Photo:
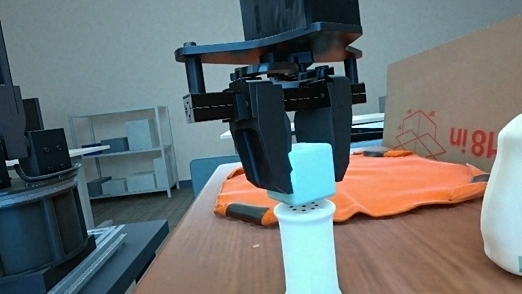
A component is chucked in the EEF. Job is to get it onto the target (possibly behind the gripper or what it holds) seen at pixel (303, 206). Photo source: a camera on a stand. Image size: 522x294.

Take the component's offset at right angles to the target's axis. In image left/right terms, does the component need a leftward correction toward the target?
No
